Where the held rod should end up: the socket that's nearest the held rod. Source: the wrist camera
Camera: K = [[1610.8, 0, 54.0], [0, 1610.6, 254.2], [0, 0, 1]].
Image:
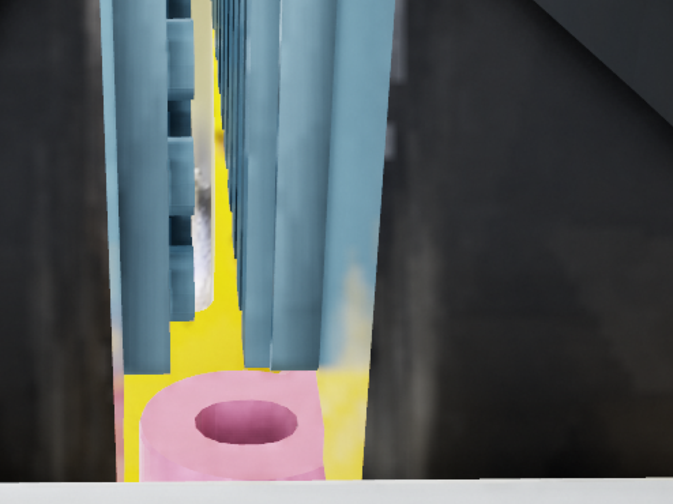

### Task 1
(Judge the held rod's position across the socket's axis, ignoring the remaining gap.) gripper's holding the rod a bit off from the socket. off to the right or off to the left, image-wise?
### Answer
to the left

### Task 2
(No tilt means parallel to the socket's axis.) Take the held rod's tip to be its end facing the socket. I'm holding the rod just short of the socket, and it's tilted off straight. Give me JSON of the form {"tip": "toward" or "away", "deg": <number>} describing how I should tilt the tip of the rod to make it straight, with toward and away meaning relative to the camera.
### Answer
{"tip": "toward", "deg": 7}

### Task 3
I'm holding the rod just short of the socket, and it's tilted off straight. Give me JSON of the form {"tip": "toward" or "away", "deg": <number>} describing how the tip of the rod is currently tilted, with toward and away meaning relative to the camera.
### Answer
{"tip": "away", "deg": 7}

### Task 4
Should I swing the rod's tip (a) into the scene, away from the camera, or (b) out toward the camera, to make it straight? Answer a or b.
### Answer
b

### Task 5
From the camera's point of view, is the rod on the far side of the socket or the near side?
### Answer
The near side
